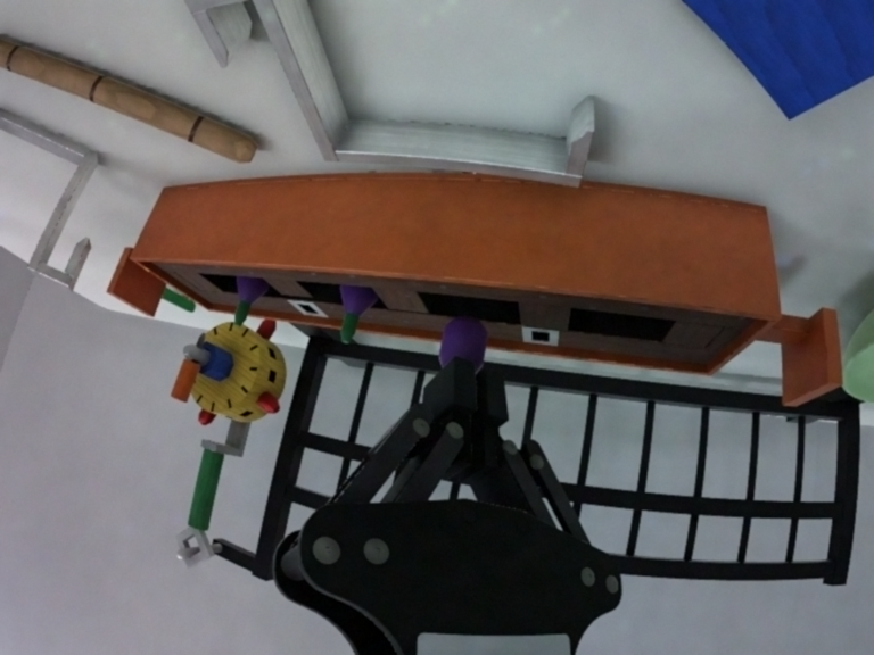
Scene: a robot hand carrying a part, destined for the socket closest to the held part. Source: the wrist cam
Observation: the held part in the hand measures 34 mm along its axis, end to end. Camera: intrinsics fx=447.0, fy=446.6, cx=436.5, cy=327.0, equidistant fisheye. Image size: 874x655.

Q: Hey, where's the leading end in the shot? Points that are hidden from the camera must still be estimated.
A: (468,323)
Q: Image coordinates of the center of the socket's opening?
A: (469,309)
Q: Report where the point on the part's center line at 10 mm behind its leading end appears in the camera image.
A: (463,349)
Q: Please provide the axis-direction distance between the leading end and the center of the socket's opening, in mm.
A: 6.4
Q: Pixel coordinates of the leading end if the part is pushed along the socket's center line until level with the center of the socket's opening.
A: (471,306)
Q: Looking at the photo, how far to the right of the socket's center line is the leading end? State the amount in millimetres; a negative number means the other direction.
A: 0.4
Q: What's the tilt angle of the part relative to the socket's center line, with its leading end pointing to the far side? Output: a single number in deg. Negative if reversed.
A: 7.3
